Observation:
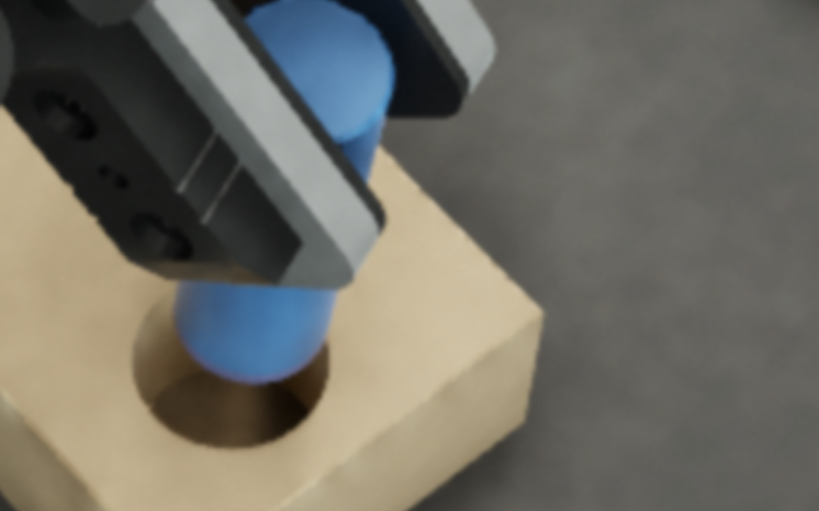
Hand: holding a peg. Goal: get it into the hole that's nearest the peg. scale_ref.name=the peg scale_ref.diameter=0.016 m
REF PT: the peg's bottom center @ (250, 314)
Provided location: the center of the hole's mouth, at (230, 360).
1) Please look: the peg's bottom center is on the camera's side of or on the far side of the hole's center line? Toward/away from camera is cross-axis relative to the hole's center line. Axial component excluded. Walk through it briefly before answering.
Bottom at (250, 314), hole at (230, 360)
Gap along the axis ≈ 2.7 mm
Pushed straight in, it lands at (250, 327)
Its miss has a component of 33.4 px away from the camera
Scale that way ≈ 8.66 px/mm
Offset = 33.4 / 8.66 = 3.9 mm
Final answer: Far side

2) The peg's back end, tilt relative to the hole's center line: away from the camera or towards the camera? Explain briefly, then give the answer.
Bottom at (250, 314)
30 mm back along its center line: (282, 172)
If it were straight, that would be at (258, 162)
The difference has a component of 8.6 px towards the camera
At about 9.04 px/mm, that's 8.6 / 9.04 = 1.0 mm
Its back end leans asin(1.0 / 30) = 2° that way, so its bottom points away from the camera
Final answer: Towards

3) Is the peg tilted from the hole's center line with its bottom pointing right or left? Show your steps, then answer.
Bottom at (250, 314)
30 mm back along its center line: (282, 172)
If it were straight, that would be at (258, 162)
The difference has a component of 25.0 px right
At about 10.54 px/mm, that's 25.0 / 10.54 = 2.4 mm
Its back end leans asin(2.4 / 30) = 5° that way, so its bottom points left
Final answer: Left

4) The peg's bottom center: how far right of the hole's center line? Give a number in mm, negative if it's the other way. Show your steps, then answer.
Bottom at (250, 314), hole at (230, 360)
Gap along the axis ≈ 2.7 mm
Pushed straight in, it lands at (250, 327)
Its miss has a component of 18.0 px right
Scale that way ≈ 9.84 px/mm
Offset = 18.0 / 9.84 = 1.8 mm
Final answer: +1.8

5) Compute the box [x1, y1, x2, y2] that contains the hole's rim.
[131, 273, 329, 449]

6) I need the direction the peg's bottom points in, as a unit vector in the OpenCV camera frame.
[-0.09, 0.48, 0.87]

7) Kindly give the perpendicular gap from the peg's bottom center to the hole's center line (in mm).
4.3
